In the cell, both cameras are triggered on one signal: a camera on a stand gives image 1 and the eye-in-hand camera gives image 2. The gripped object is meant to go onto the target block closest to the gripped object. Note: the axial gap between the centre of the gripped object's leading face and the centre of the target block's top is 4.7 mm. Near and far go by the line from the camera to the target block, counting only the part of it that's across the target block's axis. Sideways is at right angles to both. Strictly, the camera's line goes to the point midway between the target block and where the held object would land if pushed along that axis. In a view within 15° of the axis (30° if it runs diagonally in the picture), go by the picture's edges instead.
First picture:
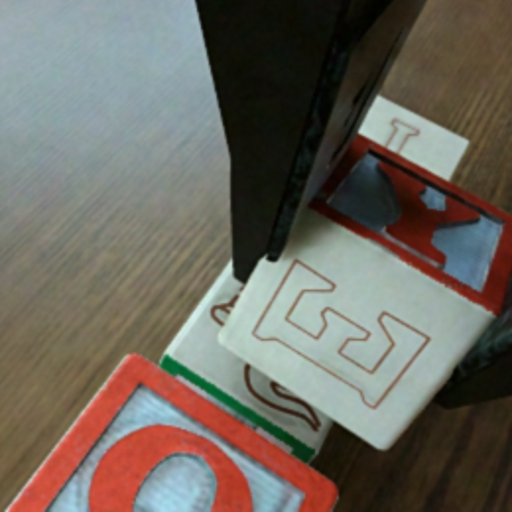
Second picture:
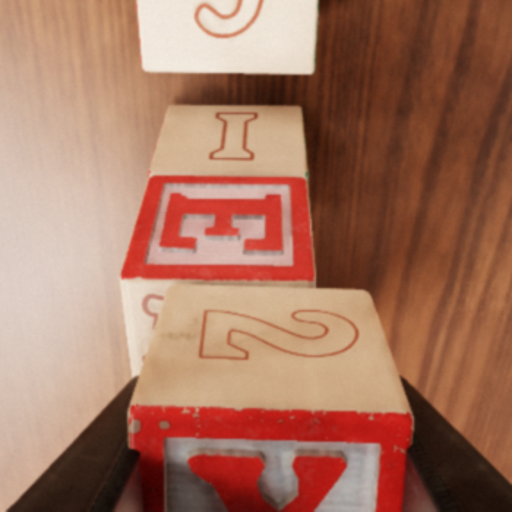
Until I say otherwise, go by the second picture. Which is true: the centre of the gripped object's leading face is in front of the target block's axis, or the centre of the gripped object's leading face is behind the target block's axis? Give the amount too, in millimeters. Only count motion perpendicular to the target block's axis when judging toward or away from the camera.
in front, 0.6 mm

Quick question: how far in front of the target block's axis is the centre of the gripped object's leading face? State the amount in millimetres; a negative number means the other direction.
0.6

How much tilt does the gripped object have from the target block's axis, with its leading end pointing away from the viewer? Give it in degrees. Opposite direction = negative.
16

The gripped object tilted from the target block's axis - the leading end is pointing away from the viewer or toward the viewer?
away

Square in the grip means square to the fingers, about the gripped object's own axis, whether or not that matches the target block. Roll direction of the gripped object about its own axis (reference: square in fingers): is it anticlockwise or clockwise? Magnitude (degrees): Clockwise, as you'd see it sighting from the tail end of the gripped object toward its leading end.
clockwise, 1°

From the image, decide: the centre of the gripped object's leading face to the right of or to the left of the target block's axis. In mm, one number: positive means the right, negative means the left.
7.4

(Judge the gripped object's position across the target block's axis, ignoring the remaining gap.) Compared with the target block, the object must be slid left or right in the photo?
Left

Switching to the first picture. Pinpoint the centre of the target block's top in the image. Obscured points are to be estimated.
(277, 338)

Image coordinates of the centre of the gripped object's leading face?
(325, 347)

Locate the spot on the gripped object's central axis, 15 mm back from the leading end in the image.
(368, 283)

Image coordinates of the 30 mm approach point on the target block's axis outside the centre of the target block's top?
(339, 235)

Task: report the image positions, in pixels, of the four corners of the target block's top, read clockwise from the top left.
(243, 241), (385, 324), (318, 454), (162, 353)

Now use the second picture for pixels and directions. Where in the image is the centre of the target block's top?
(219, 353)

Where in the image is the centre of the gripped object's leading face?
(265, 375)

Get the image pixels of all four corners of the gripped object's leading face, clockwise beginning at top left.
(166, 281), (371, 288), (358, 462), (167, 457)

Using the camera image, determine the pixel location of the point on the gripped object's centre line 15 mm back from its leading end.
(266, 439)

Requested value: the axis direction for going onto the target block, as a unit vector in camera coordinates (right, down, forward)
[0.01, -0.50, 0.86]

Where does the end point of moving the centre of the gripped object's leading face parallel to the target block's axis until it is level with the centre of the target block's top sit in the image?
(266, 352)

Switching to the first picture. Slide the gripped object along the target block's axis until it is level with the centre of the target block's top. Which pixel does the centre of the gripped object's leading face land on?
(316, 360)

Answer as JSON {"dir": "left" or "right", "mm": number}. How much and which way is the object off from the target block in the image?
{"dir": "right", "mm": 7.4}

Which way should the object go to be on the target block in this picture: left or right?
left
